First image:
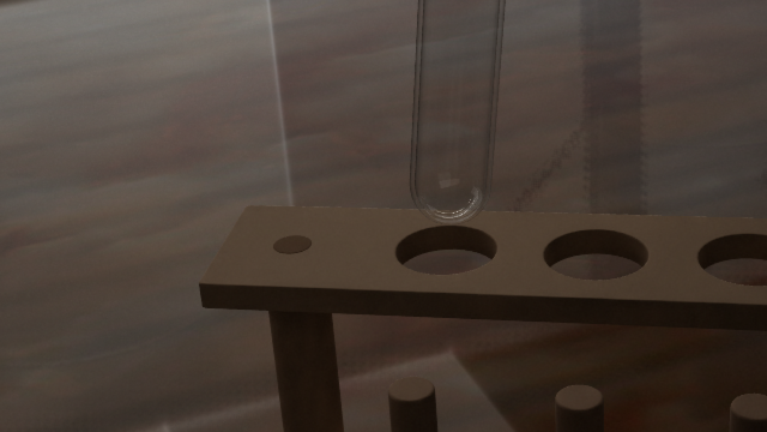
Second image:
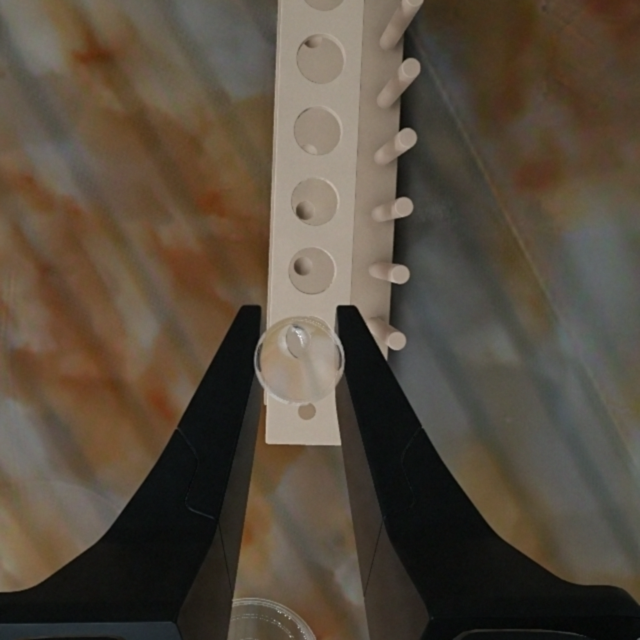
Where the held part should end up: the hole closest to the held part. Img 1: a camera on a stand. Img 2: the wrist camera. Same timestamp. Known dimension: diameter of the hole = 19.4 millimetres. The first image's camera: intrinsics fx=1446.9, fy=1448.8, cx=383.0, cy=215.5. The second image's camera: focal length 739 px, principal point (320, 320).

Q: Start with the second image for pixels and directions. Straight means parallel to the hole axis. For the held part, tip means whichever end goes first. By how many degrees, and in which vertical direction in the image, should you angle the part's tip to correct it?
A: 6° up

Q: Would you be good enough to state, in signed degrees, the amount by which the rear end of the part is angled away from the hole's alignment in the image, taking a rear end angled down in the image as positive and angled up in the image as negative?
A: -6°

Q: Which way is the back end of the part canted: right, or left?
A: It's canted left.

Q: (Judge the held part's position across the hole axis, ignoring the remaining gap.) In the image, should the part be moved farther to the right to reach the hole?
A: Yes
